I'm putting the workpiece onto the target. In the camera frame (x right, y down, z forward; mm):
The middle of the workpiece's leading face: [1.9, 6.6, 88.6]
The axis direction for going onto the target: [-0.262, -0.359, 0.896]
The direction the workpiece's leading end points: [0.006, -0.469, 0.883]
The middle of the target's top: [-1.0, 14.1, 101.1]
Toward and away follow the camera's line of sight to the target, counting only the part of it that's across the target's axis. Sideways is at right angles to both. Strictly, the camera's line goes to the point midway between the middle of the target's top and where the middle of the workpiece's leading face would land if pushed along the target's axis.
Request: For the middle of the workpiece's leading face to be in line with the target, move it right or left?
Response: left

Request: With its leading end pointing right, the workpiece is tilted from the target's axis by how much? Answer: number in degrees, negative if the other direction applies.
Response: 17

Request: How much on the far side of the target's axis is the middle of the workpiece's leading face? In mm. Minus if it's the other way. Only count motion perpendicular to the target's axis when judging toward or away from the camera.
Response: -10
